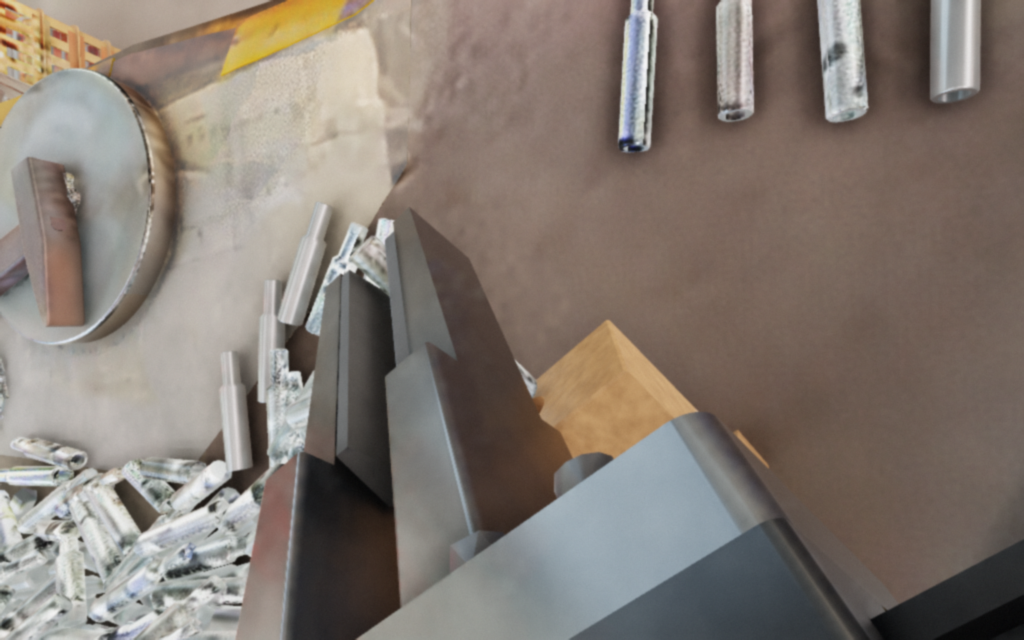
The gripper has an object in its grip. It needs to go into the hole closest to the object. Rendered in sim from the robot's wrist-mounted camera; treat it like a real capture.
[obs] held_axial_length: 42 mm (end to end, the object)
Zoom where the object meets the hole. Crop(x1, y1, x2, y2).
crop(480, 350, 610, 480)
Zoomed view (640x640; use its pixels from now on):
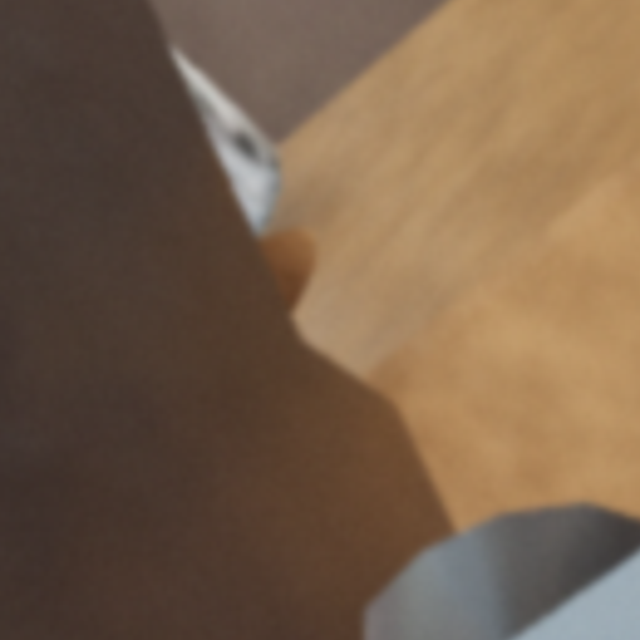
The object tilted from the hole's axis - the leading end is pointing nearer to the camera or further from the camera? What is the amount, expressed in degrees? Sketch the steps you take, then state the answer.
If it were straight, the object would be seen about 71° from end-on
It's seen about 66° from end-on
Its back end leans 71 - 66 = 5° nearer to the camera, so its leading end points further from the camera
Final answer: further, 5°
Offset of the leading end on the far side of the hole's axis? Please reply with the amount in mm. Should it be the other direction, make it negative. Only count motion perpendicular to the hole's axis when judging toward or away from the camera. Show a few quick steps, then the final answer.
Leading end at (206, 235), hole at (225, 325)
Gap along the axis ≈ 1.2 mm
Pushed straight in, it lands at (226, 253)
Its miss has a component of 47.5 px further from the camera
Scale that way ≈ 8.64 px/mm
Offset = 47.5 / 8.64 = 5.5 mm
Final answer: 5.5
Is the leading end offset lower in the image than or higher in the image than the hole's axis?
higher
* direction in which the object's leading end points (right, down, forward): [0.67, 0.67, 0.31]
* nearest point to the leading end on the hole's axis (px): (203, 306)
